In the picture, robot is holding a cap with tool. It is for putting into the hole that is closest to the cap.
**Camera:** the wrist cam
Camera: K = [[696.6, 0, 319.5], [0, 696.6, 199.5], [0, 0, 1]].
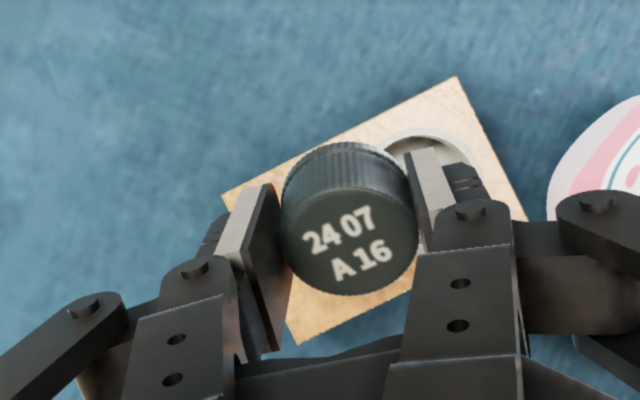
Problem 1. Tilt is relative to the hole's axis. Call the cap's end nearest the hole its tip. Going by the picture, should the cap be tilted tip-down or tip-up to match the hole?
tip-down

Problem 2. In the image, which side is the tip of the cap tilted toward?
Left

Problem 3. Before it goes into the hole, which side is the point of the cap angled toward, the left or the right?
It's angled toward the left.
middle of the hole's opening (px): (421,191)
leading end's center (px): (346,199)
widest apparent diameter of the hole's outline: 114 px
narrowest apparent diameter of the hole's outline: 112 px
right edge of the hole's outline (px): (478,191)
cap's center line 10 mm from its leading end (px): (348,222)
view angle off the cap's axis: 32°

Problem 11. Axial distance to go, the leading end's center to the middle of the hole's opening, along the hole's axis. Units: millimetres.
Unclear from nearly end-on: roughly 36 to 57 mm. A look from the side would help.
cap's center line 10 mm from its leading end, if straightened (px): (347,201)
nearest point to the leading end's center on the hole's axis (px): (439,198)
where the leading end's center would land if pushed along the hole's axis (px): (346,192)
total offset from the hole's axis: 22 mm
